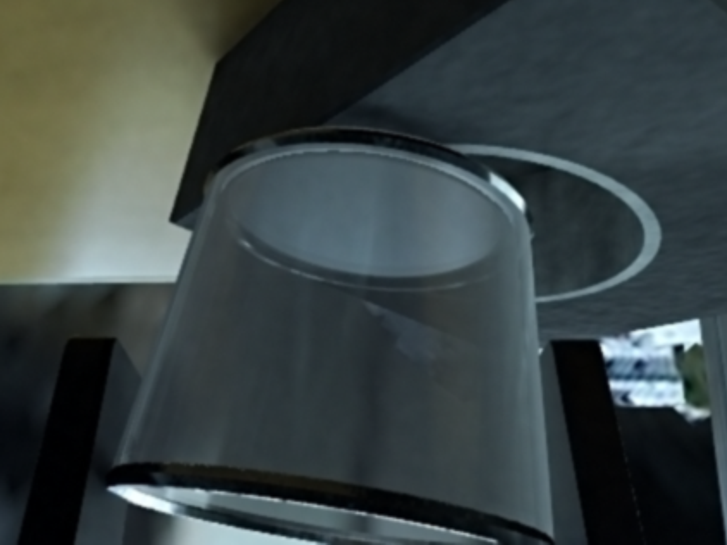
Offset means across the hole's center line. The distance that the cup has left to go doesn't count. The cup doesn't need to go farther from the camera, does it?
Yes, it does.
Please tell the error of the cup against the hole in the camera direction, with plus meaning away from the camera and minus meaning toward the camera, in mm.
-10 mm
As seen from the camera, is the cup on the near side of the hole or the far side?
near
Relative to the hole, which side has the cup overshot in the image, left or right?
Left
